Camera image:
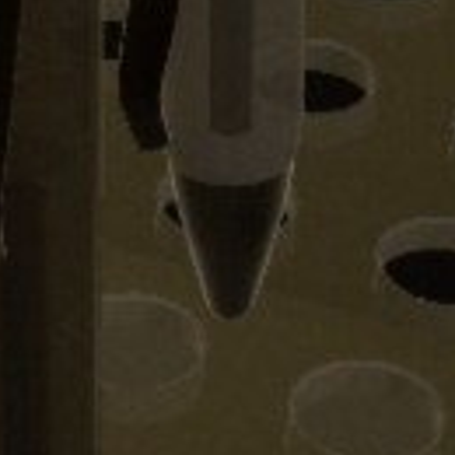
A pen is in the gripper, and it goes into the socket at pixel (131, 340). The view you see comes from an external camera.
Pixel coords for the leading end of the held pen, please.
(230, 311)

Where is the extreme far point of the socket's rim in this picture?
(134, 297)

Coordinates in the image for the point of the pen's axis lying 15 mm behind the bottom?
(230, 150)

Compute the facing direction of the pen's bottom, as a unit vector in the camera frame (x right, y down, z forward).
[0.06, 0.80, 0.60]

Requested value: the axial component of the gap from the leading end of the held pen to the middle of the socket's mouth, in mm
0.9

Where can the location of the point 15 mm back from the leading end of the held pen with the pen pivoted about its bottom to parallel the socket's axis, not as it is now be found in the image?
(240, 154)

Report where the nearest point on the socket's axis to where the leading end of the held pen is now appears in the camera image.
(131, 332)

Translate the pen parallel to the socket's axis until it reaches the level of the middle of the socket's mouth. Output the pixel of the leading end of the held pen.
(229, 320)

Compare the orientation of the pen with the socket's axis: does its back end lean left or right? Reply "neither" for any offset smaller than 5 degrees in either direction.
neither

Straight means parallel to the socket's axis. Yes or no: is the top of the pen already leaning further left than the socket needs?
yes

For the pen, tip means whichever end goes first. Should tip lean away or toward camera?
away

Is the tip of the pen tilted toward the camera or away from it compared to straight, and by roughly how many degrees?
Toward the camera, 2°

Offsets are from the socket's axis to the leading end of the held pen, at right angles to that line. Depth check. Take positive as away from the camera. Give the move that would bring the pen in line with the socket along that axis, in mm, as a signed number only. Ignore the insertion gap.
-3.2

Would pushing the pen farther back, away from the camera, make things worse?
Yes

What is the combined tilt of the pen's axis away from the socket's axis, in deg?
3
